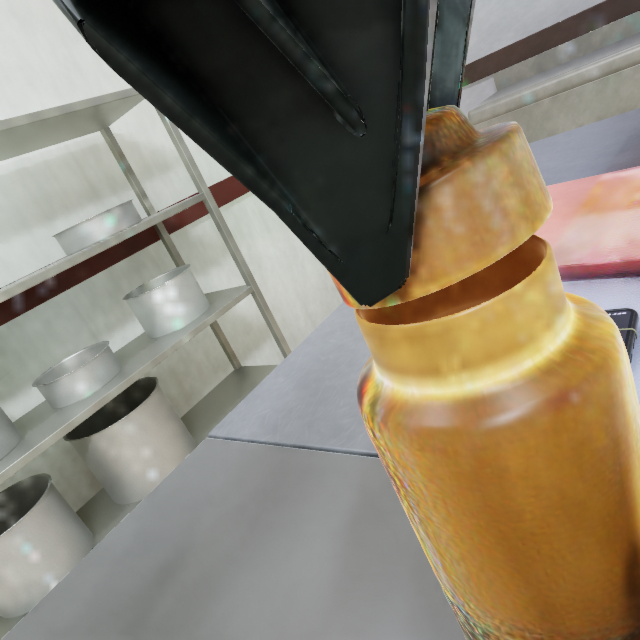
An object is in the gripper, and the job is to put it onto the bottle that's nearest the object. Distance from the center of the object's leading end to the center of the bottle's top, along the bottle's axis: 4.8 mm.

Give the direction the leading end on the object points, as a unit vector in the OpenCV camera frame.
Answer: [0.48, 0.83, 0.27]

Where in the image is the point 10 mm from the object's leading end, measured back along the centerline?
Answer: (424, 217)

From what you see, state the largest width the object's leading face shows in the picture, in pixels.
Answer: 231

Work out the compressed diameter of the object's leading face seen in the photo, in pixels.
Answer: 60

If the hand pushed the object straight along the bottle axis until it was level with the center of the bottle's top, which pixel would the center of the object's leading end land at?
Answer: (445, 267)

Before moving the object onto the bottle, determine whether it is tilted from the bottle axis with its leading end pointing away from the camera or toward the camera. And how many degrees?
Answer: 2° toward

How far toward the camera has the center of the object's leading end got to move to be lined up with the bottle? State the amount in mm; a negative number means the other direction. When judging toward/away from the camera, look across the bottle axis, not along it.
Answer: 4.9

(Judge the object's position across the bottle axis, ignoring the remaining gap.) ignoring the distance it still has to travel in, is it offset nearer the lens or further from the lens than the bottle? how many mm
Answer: further from the lens, 4.9 mm

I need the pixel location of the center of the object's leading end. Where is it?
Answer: (440, 251)

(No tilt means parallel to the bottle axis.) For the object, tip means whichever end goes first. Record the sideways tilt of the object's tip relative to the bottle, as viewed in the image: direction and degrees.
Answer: Right, 6°

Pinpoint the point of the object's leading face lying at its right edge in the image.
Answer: (549, 199)

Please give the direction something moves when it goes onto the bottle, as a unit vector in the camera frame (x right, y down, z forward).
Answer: [0.40, 0.85, 0.34]

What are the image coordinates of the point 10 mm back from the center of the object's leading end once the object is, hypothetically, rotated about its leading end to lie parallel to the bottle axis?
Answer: (427, 216)

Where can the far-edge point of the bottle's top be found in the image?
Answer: (435, 247)

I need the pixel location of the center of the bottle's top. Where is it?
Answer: (444, 274)

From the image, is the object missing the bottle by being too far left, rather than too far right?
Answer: No

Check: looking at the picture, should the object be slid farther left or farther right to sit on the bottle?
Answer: Farther left
